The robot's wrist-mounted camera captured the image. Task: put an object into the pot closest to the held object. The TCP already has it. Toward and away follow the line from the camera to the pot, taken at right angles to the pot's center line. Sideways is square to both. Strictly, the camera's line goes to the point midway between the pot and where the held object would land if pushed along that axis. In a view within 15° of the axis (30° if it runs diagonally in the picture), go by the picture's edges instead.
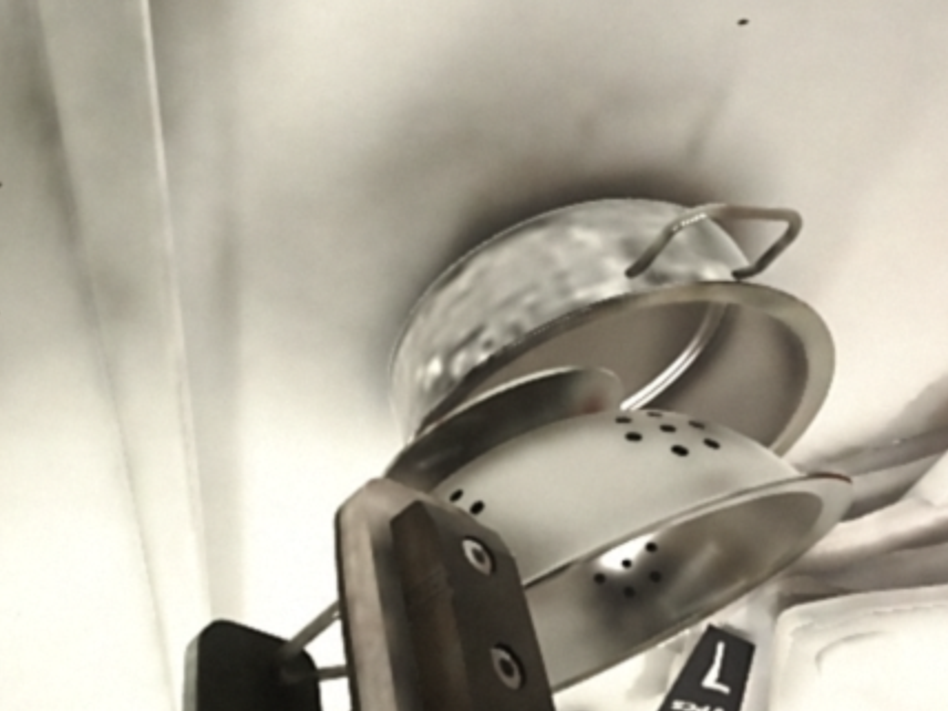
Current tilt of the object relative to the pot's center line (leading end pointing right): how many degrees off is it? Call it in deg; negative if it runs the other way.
-7.3

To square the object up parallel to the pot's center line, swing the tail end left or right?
left

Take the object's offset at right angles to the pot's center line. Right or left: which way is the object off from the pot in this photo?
It's off to the left.

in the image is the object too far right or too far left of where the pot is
too far left

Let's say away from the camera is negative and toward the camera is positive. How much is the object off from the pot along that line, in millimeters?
+27.5 mm

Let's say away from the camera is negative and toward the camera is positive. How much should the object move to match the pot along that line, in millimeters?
-27.5 mm

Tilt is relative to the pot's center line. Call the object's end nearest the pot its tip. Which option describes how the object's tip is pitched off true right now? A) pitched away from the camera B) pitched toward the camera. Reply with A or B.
B

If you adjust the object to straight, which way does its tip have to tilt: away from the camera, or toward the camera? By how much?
Away from the camera, 11.5 degrees
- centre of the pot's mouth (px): [611, 450]
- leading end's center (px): [496, 453]
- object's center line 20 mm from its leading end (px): [543, 536]
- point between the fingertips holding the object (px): [322, 580]
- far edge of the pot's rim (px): [639, 534]
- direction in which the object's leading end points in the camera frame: [-0.37, -0.80, 0.47]
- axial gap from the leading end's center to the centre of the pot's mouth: 7.4 mm
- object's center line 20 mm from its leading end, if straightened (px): [527, 535]
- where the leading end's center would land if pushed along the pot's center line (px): [486, 426]
